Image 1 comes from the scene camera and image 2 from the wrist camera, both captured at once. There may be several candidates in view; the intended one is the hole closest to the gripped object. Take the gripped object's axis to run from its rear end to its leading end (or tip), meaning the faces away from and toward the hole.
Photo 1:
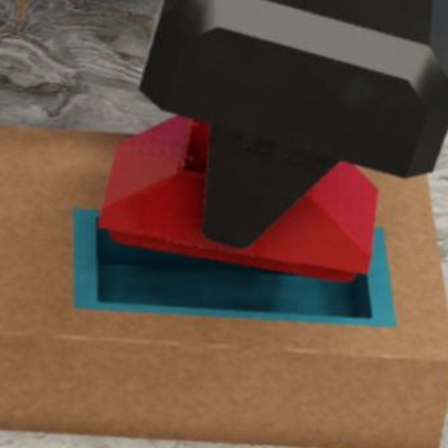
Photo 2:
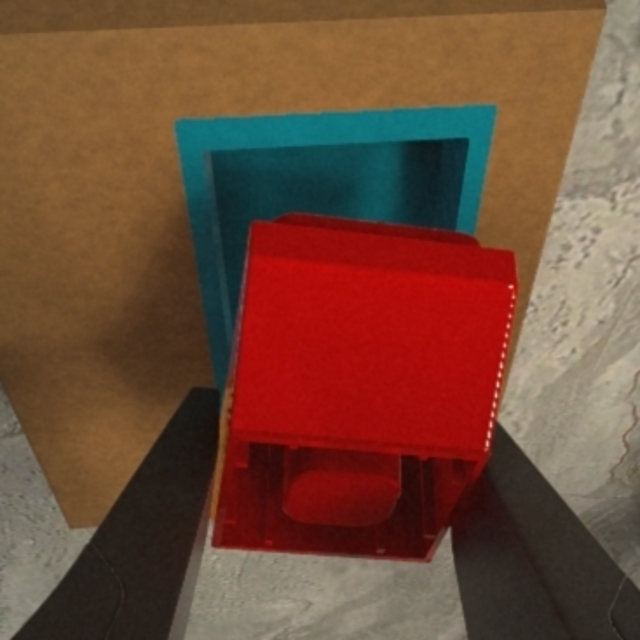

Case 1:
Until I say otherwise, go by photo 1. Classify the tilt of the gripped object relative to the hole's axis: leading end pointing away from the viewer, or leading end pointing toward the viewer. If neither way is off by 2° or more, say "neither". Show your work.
Leading end at (235, 235)
10 mm back along its center line: (241, 199)
If it were straight, that would be at (240, 201)
The difference has a component of 2.4 px away from the viewer
At about 2.52 px/mm, that's 2.4 / 2.52 = 1.0 mm
Its rear end leans asin(1.0 / 10) = 6° that way, so its leading end points toward the viewer
So: Toward
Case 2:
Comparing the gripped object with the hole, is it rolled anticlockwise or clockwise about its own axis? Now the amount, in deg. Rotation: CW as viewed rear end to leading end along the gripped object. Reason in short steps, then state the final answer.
Across its leading end, its midline runs from (114, 214) to (357, 256)
Matched to the hole, that would run from (113, 223) to (357, 246)
So it's rolled about 9° clockwise
So: 9° clockwise
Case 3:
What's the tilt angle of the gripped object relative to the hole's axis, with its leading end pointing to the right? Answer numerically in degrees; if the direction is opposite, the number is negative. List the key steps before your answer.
Leading end at (235, 235)
10 mm back along its center line: (241, 199)
If it were straight, that would be at (240, 201)
The difference has a component of 1.0 px to the right
At about 4.24 px/mm, that's 1.0 / 4.24 = 0.2 mm
Its rear end leans asin(0.2 / 10) = 1° that way, so its leading end points to the left
So: -1
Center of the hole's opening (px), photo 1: (232, 267)
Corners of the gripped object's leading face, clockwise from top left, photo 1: (121, 185), (360, 227), (354, 286), (107, 243)
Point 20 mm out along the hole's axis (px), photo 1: (241, 200)
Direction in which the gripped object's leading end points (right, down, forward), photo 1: [-0.12, 0.84, 0.53]
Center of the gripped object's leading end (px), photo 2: (341, 354)
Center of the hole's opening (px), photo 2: (335, 297)
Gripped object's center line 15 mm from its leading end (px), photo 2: (341, 445)
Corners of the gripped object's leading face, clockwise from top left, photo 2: (272, 206), (487, 232), (392, 460), (231, 447)
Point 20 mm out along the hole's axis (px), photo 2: (347, 416)
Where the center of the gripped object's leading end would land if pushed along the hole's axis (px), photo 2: (336, 298)
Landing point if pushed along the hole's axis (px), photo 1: (231, 267)
